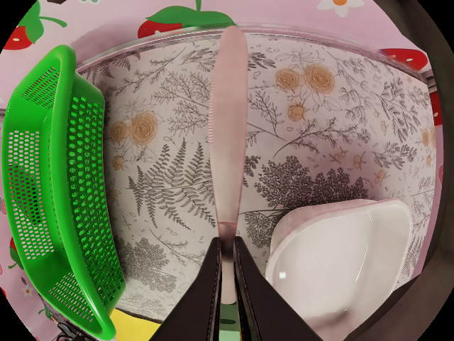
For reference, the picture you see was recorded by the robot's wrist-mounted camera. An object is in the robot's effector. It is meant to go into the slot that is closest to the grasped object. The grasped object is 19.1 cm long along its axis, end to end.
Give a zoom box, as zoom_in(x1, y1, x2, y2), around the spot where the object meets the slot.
zoom_in(170, 221, 290, 341)
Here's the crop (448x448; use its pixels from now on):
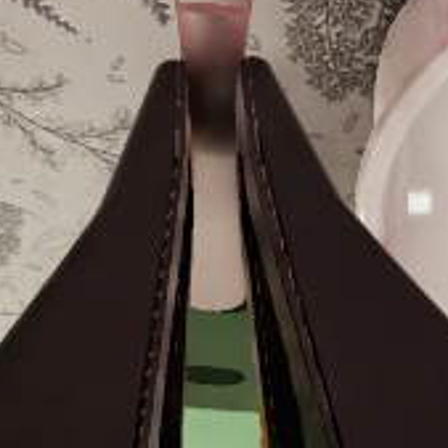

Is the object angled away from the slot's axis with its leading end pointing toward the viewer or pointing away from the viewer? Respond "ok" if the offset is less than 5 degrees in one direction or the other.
away

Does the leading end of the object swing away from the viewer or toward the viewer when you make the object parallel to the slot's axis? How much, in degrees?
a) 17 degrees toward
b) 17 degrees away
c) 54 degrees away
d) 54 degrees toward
a

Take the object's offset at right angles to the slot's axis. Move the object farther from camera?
No

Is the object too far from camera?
Yes
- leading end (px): (210, 308)
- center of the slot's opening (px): (208, 375)
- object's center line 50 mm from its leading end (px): (211, 196)
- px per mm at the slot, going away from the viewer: 2.8
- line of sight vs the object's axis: 26 degrees
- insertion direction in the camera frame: [-0.02, 1.00, 0.06]
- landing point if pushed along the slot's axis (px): (209, 361)
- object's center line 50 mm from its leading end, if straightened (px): (213, 145)
